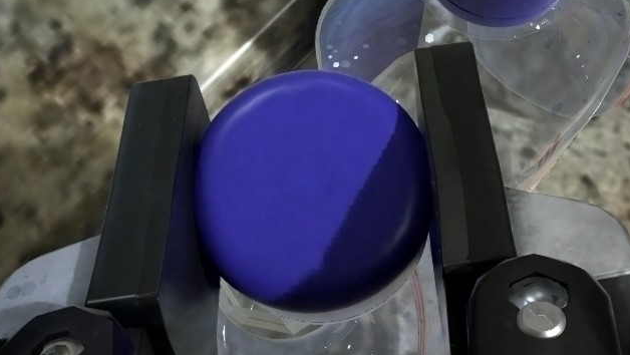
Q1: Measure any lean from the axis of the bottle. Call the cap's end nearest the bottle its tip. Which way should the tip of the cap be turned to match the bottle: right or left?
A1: Left

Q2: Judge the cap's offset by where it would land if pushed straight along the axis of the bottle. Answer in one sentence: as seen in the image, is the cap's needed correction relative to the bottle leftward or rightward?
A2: Its needed correction is leftward.

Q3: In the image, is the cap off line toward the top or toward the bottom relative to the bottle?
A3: Toward the top
